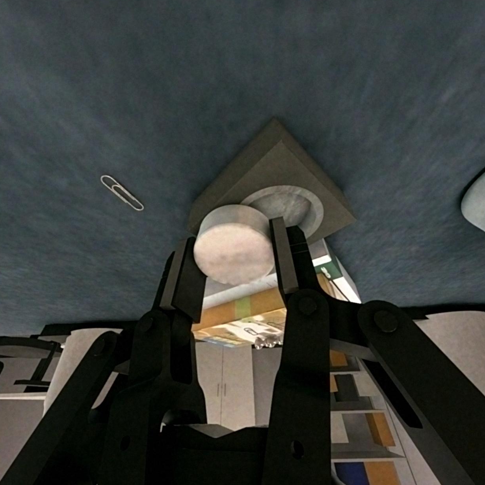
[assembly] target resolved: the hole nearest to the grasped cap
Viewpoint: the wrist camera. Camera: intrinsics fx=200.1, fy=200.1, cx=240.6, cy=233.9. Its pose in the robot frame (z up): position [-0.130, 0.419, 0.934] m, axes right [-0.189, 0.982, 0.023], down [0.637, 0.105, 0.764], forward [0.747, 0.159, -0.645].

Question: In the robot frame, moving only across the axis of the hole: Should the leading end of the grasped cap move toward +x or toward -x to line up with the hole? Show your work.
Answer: Move to the right ≈ 22.4 mm, along [-0.31, 0.95, 0.00]
Move away from the viewer ≈ -2.2 mm, along [0.95, 0.31, 0.00]
x: 22.4 × -0.31 + -2.2 × 0.95 = -9.0 mm
So: -x
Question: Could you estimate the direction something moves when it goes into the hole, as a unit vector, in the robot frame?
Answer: [0.00, 0.00, -1.00]
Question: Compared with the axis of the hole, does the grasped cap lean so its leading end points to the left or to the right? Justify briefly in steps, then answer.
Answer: Leading end at [236, 237]
10 mm back along its center line: [235, 249]
If it were straight, that would be at [237, 252]
The difference has a component of 0.9 px to the left
At about 1.95 px/mm, that's 0.9 / 1.95 = 0.5 mm
Its back end leans asin(0.5 / 10) = 3° that way, so its leading end points to the right
So: Right
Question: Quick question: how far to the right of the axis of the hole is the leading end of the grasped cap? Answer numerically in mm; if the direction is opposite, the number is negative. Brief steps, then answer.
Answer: Leading end at [236, 237], hole at [276, 222]
Gap along the axis ≈ 5.8 mm
Pushed straight in, it lands at [236, 229]
Its miss has a component of 40.4 px to the left
Scale that way ≈ 1.81 px/mm
Offset = 40.4 / 1.81 = 22.3 mm
So: -22.3
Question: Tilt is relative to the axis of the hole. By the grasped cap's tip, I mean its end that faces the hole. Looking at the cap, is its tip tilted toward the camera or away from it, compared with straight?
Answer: away
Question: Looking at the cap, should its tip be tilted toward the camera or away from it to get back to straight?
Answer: toward
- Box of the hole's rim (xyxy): [238, 192, 316, 245]
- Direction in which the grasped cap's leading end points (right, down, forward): [0.05, -0.60, 0.80]
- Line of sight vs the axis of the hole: 48°
